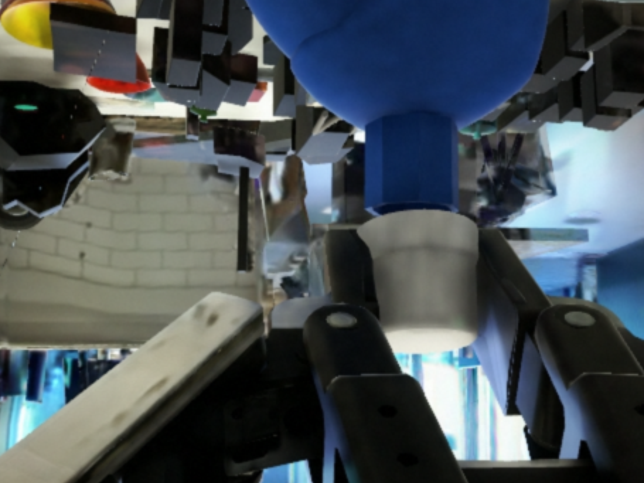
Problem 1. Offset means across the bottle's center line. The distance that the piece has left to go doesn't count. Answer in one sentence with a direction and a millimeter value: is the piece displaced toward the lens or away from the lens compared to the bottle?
It is displaced 4.7 mm toward the lens.
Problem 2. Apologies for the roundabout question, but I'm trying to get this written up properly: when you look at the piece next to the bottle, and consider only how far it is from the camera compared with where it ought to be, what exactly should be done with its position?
Move it farther from the camera
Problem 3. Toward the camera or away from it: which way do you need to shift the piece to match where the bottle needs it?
Away
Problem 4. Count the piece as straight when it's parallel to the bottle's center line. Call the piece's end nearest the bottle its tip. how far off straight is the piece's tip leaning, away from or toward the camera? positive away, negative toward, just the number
+13°
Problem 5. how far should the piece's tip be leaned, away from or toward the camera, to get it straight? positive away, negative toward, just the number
-13°
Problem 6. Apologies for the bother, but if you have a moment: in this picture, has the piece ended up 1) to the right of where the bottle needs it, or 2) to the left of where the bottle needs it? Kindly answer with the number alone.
1
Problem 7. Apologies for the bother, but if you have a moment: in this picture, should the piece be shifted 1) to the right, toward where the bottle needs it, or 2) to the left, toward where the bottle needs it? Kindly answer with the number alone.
2
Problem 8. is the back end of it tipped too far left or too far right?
right
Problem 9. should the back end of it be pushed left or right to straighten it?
left
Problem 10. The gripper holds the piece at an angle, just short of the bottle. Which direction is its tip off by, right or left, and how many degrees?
Left, 3 degrees
